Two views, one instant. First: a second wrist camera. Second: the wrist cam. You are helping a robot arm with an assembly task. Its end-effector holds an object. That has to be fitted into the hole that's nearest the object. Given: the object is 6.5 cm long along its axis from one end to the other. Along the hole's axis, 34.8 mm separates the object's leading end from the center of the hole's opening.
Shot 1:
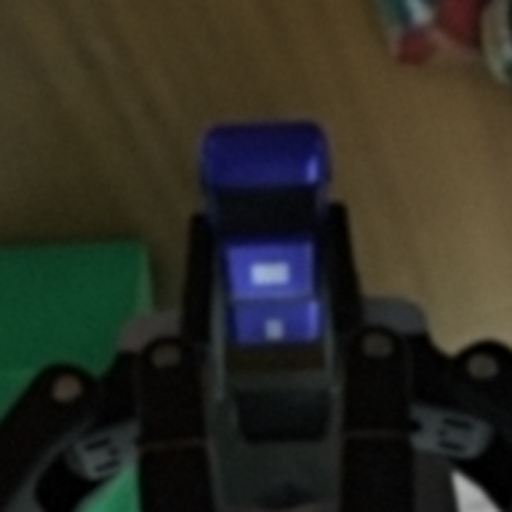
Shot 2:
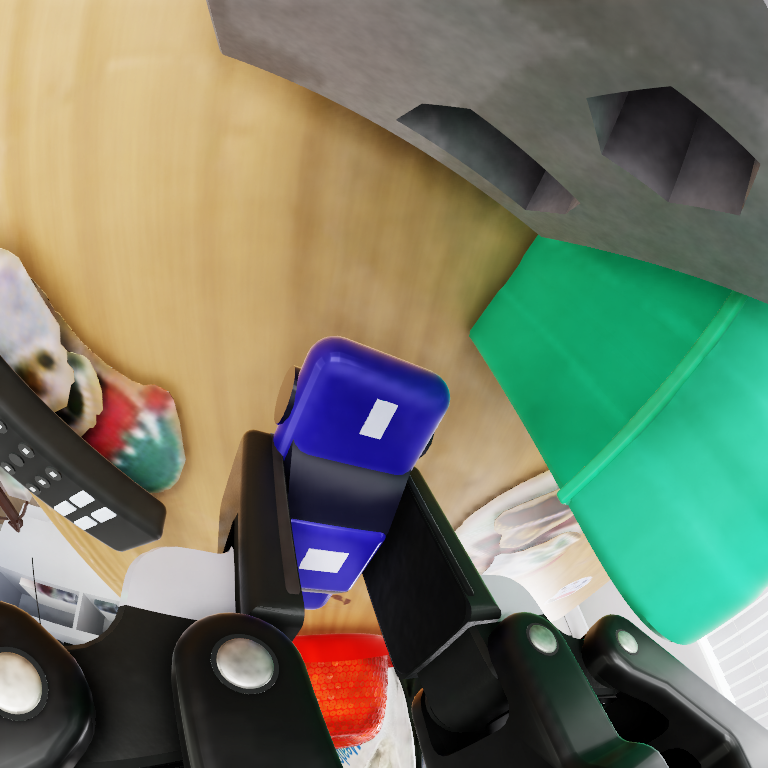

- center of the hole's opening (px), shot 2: [495, 161]

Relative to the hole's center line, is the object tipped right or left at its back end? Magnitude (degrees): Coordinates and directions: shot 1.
1° left
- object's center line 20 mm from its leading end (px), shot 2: [343, 456]
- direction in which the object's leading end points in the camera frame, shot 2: [0.44, -0.85, -0.28]

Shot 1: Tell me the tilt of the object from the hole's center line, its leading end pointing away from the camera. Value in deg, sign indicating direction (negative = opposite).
0
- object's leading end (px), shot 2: [393, 357]
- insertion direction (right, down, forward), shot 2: [0.46, -0.85, -0.27]
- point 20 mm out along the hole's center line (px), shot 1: [282, 375]
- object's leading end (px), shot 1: [275, 334]

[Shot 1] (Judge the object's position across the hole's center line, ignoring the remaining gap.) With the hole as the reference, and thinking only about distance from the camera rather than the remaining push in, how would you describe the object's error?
Further from the camera than the target

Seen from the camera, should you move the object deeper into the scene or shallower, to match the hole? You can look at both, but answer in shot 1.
Shallower
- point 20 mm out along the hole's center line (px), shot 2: [435, 273]
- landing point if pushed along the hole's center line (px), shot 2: [495, 168]
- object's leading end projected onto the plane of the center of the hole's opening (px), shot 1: [276, 408]
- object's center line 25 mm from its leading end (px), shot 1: [270, 267]

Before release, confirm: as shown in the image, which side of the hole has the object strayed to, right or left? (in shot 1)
Left

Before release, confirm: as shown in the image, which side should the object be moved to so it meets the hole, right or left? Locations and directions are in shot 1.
Right
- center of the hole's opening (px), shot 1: [283, 415]
